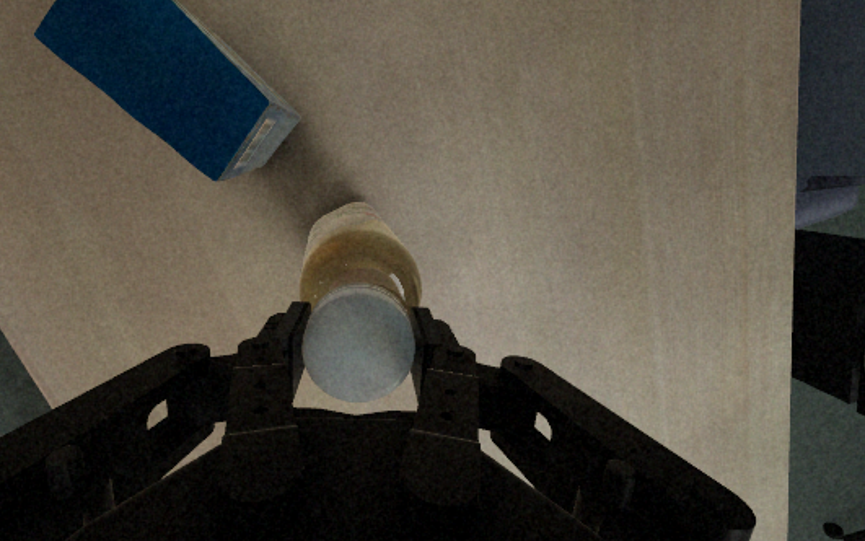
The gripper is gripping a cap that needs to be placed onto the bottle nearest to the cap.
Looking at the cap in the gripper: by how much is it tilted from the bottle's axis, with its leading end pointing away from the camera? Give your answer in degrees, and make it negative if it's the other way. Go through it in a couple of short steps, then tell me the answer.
If it were straight, the cap would be seen about 25° from end-on
It's seen about 18° from end-on
Its tail end leans 25 - 18 = 7° closer to the camera, so its leading end points farther from the camera
Final answer: 7
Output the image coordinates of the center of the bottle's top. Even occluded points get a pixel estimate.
(368, 324)
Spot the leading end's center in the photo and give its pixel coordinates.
(359, 333)
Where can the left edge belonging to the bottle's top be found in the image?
(324, 332)
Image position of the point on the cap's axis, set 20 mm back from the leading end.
(358, 351)
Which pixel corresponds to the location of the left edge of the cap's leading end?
(307, 342)
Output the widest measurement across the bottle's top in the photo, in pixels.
87 px
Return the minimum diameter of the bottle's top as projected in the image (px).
80 px
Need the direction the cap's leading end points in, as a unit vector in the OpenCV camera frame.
[-0.05, -0.16, 0.99]
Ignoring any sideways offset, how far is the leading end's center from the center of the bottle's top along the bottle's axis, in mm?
4.9 mm
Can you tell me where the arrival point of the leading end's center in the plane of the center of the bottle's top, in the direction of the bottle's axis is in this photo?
(358, 328)
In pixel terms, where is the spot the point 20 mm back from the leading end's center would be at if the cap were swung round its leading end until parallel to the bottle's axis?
(362, 357)
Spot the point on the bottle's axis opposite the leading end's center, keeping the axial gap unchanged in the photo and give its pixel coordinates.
(369, 329)
